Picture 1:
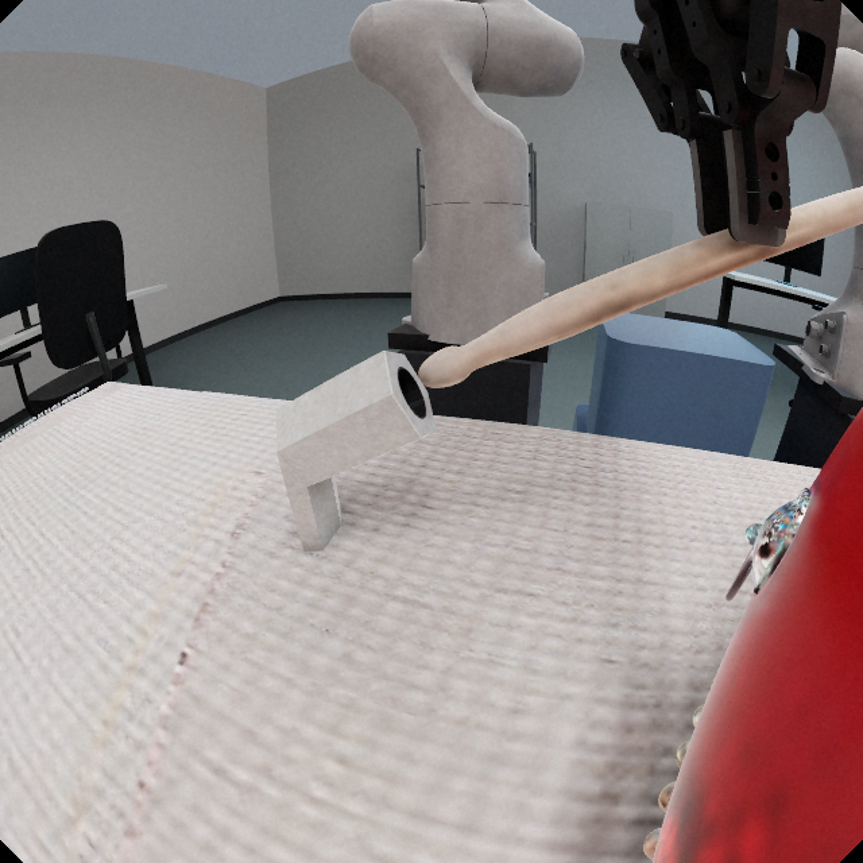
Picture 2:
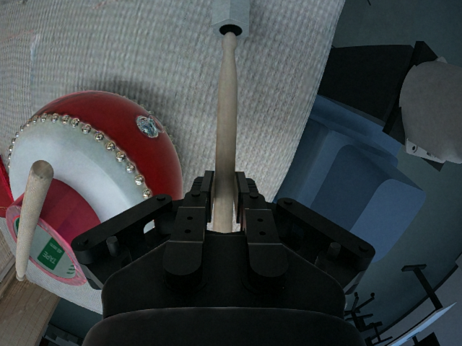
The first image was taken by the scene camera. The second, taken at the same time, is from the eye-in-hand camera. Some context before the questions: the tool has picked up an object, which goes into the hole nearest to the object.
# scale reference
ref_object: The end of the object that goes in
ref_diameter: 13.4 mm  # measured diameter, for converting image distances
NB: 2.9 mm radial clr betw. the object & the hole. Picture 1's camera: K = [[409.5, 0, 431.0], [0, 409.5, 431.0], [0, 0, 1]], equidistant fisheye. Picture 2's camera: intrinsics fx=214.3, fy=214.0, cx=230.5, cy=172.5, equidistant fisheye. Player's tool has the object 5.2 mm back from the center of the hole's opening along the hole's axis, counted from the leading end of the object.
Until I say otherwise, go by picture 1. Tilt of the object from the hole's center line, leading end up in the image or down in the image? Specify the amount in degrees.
0.9° up
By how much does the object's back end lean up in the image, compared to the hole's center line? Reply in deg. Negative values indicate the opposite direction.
-0.9
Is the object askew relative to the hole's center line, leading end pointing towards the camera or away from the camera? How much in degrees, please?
1.2° towards
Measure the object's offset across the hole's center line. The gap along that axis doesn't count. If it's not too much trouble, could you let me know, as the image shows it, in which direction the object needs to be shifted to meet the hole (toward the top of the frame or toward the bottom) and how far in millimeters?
Toward the bottom of the frame, 3.0 mm
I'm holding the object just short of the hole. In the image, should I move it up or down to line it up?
down
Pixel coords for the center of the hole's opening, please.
[412, 392]
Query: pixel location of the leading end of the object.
[420, 379]
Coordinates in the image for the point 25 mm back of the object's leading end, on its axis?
[486, 349]
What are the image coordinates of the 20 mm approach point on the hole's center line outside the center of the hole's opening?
[462, 369]
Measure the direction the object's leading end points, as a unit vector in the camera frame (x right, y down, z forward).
[-0.89, 0.37, 0.28]
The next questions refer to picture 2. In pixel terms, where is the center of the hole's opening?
[230, 30]
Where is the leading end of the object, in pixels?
[230, 33]
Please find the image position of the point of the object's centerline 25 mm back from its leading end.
[229, 56]
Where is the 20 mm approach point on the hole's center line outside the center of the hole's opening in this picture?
[229, 48]
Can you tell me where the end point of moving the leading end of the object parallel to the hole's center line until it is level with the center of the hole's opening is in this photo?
[230, 28]
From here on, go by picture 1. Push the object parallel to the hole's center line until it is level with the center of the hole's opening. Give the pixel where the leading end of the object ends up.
[407, 385]
